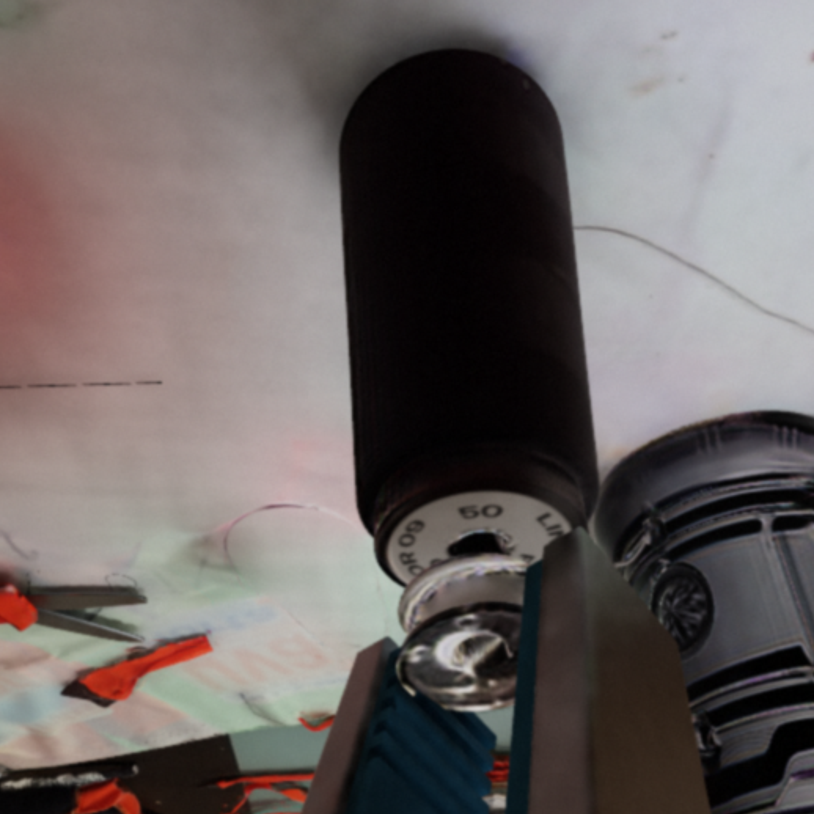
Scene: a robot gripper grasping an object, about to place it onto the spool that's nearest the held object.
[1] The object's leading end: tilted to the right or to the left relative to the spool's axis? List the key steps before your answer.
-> Leading end at (475, 603)
10 mm back along its center line: (483, 666)
If it were straight, that would be at (479, 672)
The difference has a component of 4.7 px to the right
At about 7.83 px/mm, that's 4.7 / 7.83 = 0.6 mm
Its tail end leans asin(0.6 / 10) = 3° that way, so its leading end points to the left
Answer: left
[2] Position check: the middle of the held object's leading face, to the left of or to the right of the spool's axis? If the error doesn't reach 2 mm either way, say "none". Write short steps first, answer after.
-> Leading end at (475, 603), spool at (481, 547)
Gap along the axis ≈ 11.5 mm
Pushed straight on, it lands at (471, 534)
Its miss has a component of 9.6 px to the left
Scale that way ≈ 6.84 px/mm
Offset = 9.6 / 6.84 = 1.4 mm
Answer: none
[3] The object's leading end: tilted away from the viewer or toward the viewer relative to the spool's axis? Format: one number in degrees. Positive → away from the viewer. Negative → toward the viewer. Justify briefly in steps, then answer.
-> Leading end at (475, 603)
10 mm back along its center line: (483, 666)
If it were straight, that would be at (479, 672)
The difference has a component of 4.7 px toward the viewer
At about 3.61 px/mm, that's 4.7 / 3.61 = 1.3 mm
Its tail end leans asin(1.3 / 10) = 7° that way, so its leading end points away from the viewer
Answer: 7
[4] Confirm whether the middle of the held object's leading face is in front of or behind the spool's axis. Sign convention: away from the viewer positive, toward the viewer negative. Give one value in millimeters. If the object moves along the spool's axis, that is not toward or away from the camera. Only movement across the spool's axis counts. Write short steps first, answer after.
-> Leading end at (475, 603), spool at (481, 547)
Gap along the axis ≈ 11.5 mm
Pushed straight on, it lands at (471, 534)
Its miss has a component of 14.1 px toward the viewer
Scale that way ≈ 3.9 px/mm
Offset = 14.1 / 3.9 = 3.6 mm
Answer: -3.6
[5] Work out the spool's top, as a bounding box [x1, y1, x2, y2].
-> [374, 481, 589, 603]
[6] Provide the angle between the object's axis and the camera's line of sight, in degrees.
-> 52
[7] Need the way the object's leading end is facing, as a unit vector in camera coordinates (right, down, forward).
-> [-0.07, -0.65, 0.76]
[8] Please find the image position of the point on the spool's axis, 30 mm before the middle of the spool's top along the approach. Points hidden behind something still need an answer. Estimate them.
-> (494, 748)
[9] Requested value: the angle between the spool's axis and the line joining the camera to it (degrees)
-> 56
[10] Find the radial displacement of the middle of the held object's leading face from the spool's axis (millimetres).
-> 3.9
